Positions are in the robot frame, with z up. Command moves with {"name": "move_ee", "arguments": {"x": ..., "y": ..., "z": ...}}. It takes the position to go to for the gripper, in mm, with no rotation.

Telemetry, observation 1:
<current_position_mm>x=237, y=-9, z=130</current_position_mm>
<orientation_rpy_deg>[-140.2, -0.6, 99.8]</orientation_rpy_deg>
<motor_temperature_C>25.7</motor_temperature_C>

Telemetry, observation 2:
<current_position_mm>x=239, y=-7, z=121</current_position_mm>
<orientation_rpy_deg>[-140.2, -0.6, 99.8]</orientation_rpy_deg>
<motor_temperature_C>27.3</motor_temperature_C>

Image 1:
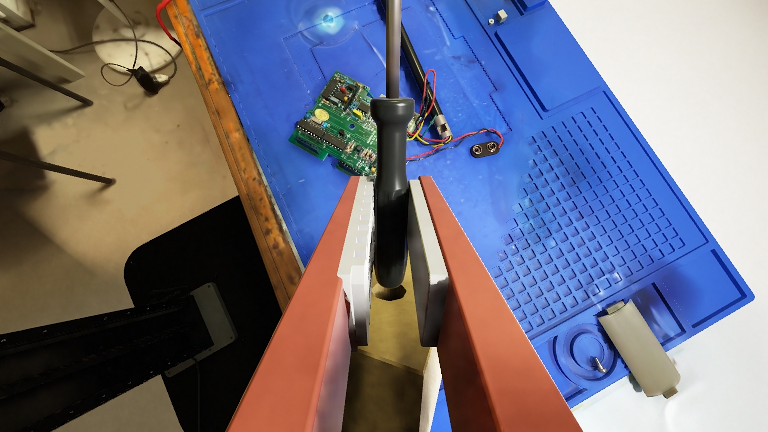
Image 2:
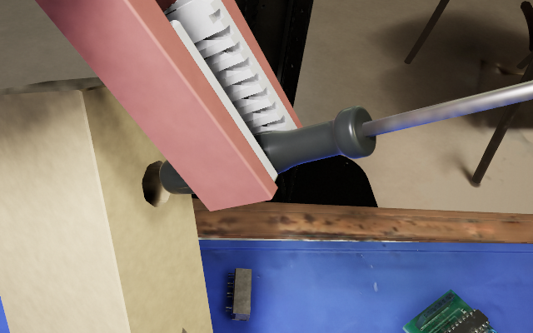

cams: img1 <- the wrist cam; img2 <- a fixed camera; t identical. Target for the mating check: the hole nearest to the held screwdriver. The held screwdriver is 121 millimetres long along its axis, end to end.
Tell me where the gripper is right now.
x=239, y=-7, z=121
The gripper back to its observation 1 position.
{"name": "move_ee", "arguments": {"x": 237, "y": -9, "z": 130}}
